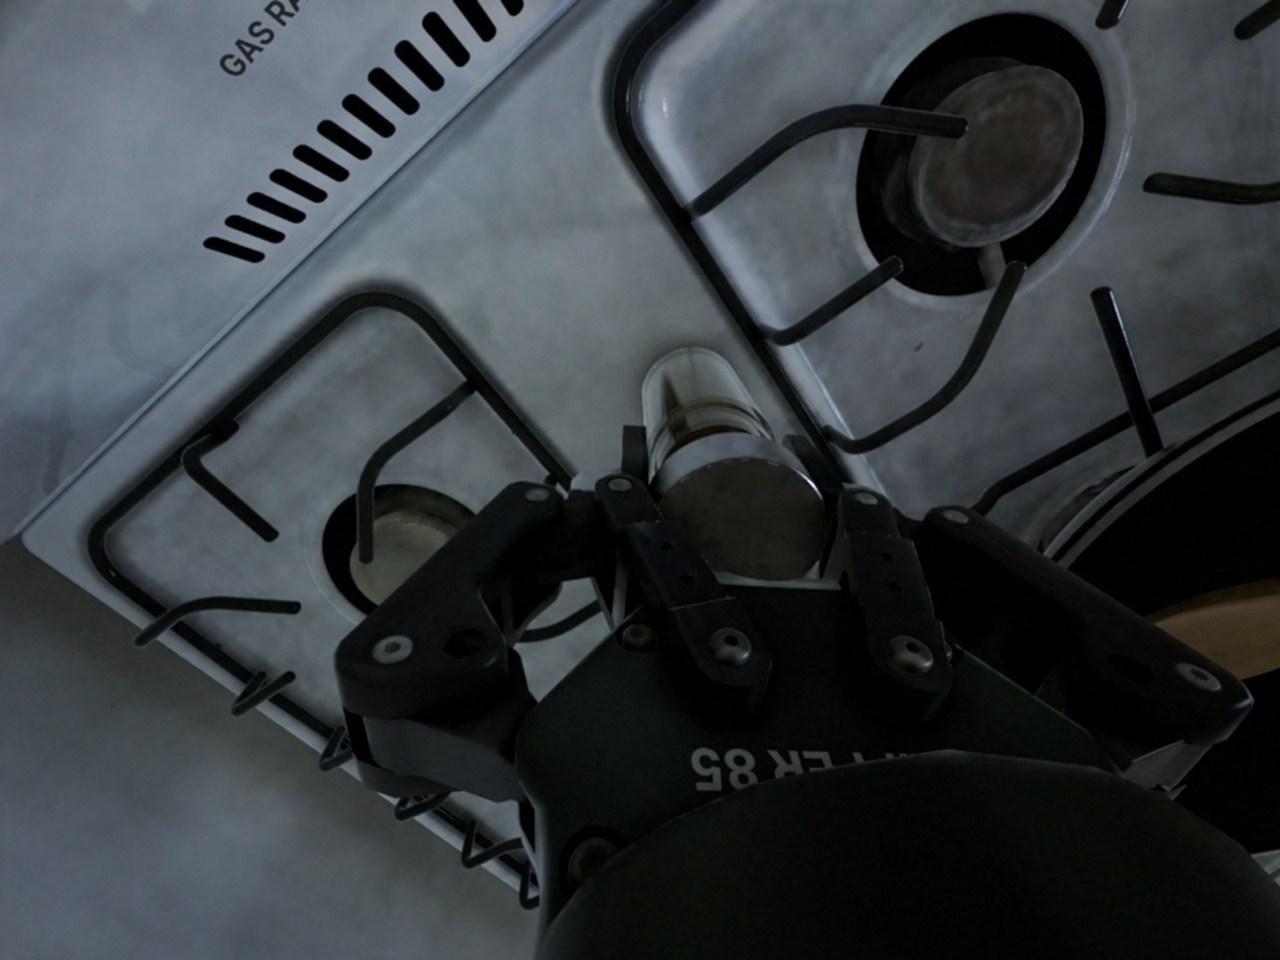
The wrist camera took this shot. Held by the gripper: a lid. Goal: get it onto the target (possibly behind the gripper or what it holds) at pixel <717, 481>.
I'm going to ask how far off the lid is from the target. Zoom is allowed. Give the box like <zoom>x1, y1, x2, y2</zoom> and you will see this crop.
<zoom>600, 340, 860, 600</zoom>
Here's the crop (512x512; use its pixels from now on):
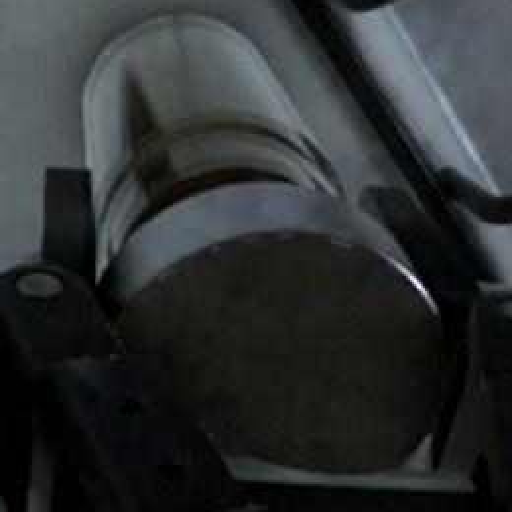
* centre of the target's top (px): [230, 278]
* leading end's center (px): [250, 333]
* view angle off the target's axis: 27 deg
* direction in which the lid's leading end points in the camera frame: [-0.03, -0.47, 0.88]
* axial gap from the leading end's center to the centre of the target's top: 21 mm
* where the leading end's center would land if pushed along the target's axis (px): [229, 268]

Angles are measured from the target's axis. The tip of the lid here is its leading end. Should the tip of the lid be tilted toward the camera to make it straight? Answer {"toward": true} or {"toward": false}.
{"toward": false}

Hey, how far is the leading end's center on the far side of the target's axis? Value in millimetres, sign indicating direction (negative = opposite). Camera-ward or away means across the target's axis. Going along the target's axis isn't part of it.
-2
